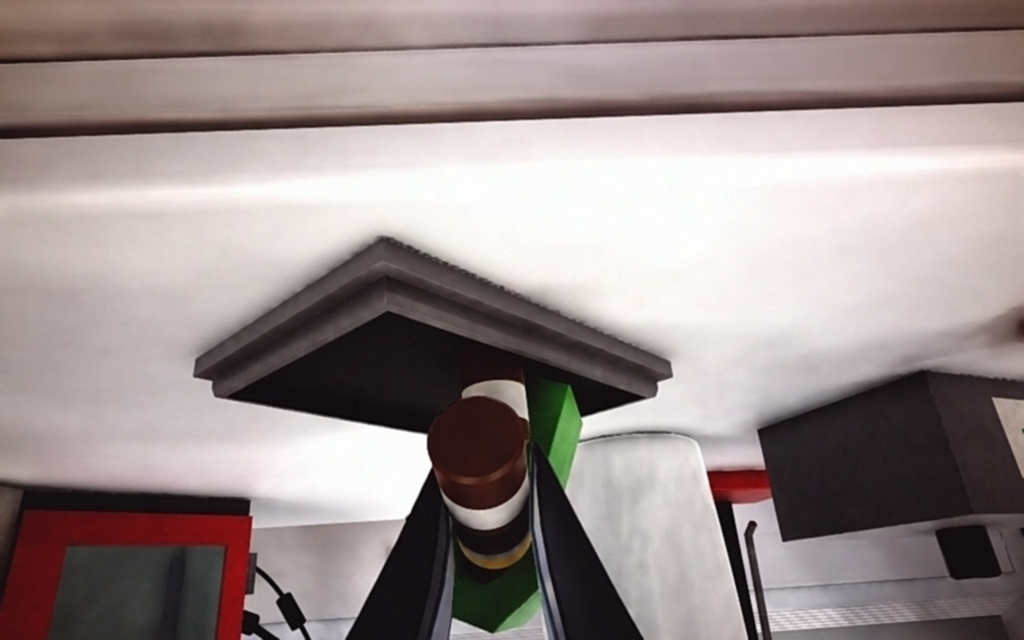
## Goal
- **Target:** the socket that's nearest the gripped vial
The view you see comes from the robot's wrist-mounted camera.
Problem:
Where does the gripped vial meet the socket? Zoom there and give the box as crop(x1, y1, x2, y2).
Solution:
crop(310, 320, 630, 640)
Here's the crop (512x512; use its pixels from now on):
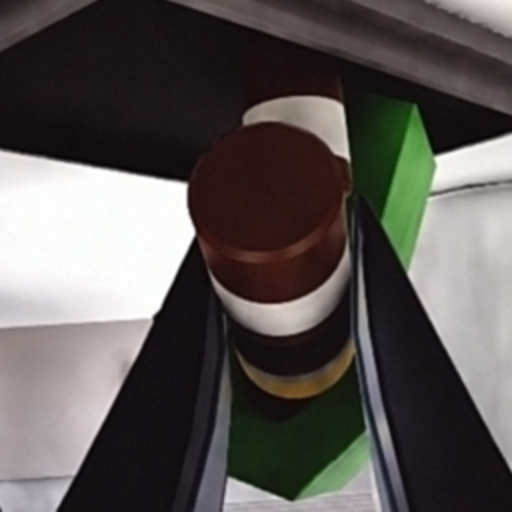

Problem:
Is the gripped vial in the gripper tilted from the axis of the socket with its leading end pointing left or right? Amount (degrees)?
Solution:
left, 7.0°

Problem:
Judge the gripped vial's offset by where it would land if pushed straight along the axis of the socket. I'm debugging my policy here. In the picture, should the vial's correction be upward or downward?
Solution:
Downward

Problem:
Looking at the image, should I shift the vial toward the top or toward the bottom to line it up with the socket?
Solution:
Shift it toward the bottom of the image.

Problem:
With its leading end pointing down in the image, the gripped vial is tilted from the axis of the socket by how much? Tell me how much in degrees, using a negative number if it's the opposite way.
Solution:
15.0
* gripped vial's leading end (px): (296,337)
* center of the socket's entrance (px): (267,357)
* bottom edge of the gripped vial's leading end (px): (294,399)
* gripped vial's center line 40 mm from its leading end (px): (266,196)
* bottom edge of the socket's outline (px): (266,422)
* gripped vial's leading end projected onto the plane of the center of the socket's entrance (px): (327,351)
